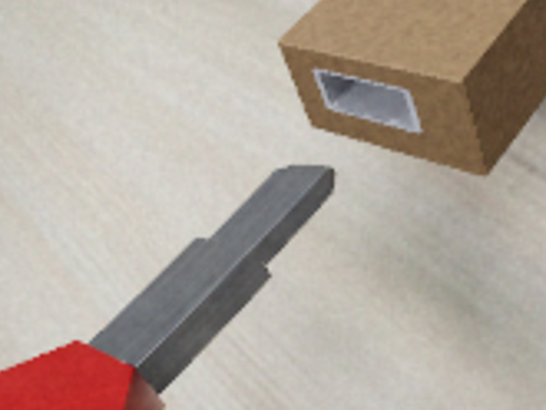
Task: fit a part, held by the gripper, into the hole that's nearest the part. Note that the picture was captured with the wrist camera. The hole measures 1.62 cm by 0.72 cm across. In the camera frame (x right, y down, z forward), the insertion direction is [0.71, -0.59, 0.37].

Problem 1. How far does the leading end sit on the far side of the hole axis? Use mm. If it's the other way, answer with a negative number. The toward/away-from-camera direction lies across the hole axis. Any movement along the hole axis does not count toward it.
14.8
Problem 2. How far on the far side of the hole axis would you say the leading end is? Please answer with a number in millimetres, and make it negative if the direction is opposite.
14.8
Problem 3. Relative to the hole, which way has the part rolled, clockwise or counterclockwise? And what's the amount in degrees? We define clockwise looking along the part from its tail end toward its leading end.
16° counterclockwise
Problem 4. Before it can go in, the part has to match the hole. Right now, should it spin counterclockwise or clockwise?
clockwise
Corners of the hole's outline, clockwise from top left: [317, 71], [403, 91], [416, 130], [331, 107]
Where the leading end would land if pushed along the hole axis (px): [338, 143]
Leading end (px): [315, 168]
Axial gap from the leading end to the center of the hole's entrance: 6.1 mm
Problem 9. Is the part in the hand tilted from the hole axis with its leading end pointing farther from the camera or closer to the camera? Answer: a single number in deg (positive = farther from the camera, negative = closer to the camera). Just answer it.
0
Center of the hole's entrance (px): [365, 100]
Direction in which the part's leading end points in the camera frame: [0.71, -0.60, 0.37]
